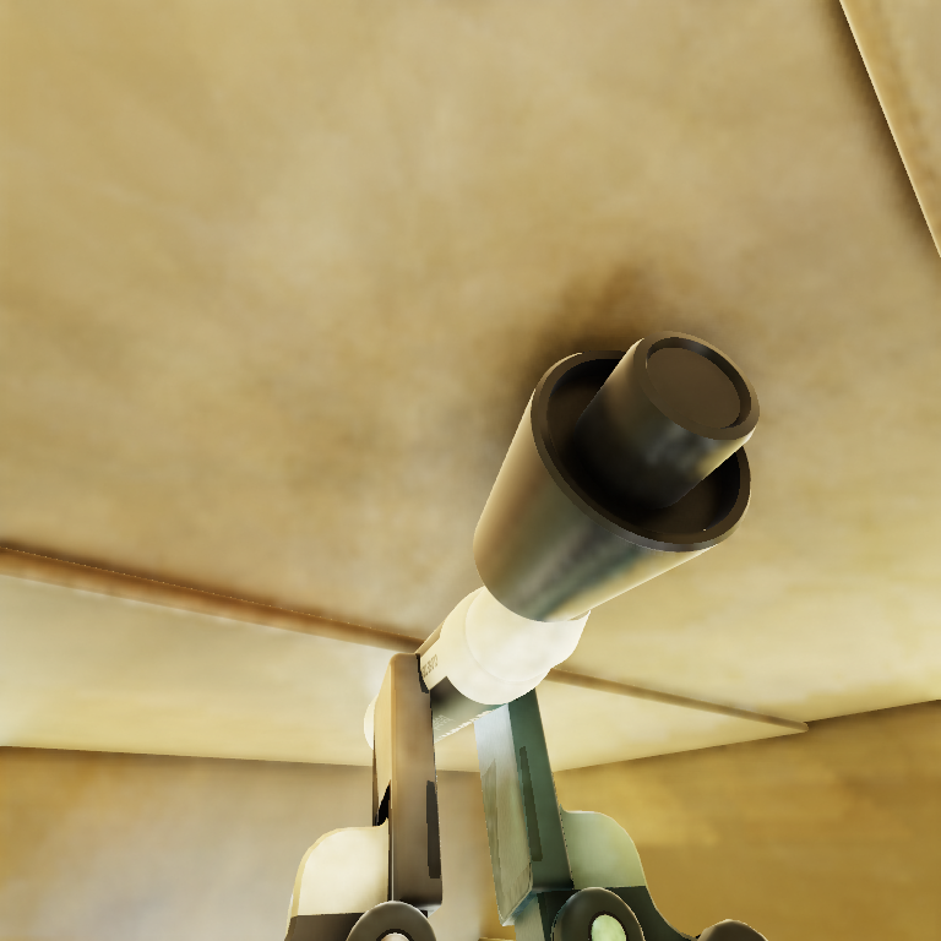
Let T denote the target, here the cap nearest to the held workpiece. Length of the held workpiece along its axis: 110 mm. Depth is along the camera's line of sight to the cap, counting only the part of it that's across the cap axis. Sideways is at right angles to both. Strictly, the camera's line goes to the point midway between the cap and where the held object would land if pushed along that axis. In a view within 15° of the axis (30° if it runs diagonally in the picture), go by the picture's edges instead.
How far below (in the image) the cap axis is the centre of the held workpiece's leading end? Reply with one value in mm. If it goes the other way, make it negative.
4.8
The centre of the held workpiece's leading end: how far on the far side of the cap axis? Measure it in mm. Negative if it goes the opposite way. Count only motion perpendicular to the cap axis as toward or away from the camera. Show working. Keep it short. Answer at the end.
Leading end at (564,588), cap at (537,556)
Gap along the axis ≈ 6.2 mm
Pushed straight in, it lands at (586,569)
Its miss has a component of 25.6 px to the far side
Scale that way ≈ 7.35 px/mm
Offset = 25.6 / 7.35 = 3.5 mm
So: 3.5
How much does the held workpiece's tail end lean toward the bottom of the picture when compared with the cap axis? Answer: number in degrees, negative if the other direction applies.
-1
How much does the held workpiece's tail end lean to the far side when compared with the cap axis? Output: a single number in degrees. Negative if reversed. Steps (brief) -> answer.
Leading end at (564,588)
50 mm back along its center line: (454,677)
If it were straight, that would be at (461,677)
The difference has a component of 5.4 px to the near side
At about 5.03 px/mm, that's 5.4 / 5.03 = 1.1 mm
Its tail end leans asin(1.1 / 50) = 1° that way, so its leading end points to the far side
So: -1
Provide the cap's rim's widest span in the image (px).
132 px
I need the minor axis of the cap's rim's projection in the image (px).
109 px
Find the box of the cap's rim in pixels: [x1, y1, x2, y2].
[475, 498, 598, 620]
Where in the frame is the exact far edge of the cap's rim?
(576,520)
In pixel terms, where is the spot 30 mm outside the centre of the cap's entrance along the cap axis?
(467,632)
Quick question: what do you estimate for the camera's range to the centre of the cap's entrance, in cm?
6.4 cm
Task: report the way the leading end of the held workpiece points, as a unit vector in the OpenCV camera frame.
[0.29, -0.52, -0.80]
